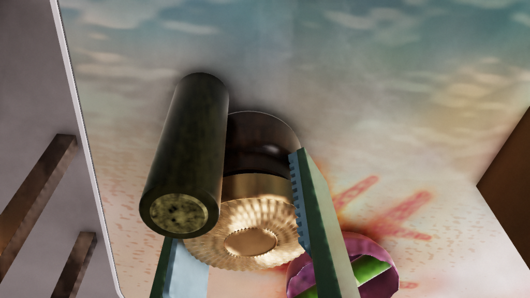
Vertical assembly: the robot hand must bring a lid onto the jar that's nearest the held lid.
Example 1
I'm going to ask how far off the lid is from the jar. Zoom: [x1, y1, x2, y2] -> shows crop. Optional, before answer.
[170, 90, 350, 270]
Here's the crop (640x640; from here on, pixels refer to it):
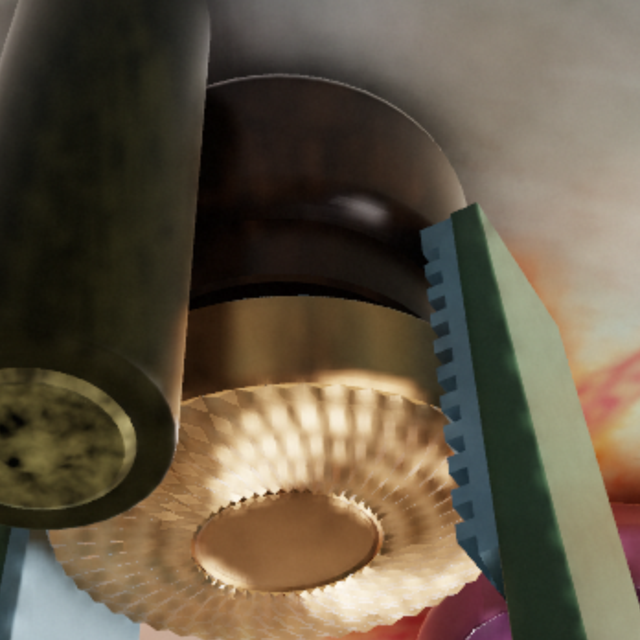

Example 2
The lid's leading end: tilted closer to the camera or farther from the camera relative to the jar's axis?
closer

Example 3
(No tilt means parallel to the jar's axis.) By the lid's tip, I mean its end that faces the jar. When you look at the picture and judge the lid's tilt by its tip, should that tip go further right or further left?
The tip should go further right.

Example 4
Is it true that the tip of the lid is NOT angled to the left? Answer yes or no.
no

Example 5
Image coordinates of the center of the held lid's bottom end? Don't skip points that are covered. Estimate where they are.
(281, 444)

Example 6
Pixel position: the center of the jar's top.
(280, 417)

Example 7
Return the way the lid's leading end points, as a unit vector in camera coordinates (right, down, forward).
[-0.08, -0.70, 0.71]

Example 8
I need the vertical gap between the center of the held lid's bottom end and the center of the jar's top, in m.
0.0047

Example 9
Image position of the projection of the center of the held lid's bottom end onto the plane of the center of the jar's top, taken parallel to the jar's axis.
(281, 415)

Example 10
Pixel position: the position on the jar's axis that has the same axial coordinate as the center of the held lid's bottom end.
(280, 445)
